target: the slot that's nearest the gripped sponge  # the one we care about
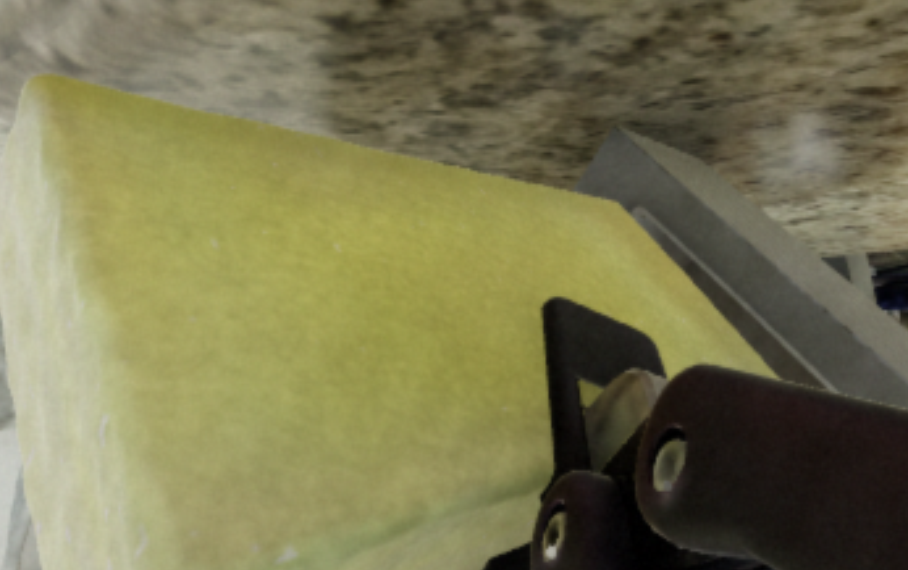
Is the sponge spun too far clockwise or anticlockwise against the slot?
clockwise
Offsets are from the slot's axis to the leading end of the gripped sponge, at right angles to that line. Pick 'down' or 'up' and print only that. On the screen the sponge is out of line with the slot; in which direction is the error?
up
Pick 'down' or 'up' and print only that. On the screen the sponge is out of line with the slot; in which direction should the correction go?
down
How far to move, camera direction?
3 mm toward the camera.
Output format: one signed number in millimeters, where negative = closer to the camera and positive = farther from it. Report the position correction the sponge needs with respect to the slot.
-3
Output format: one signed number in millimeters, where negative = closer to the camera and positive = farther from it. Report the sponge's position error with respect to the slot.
3
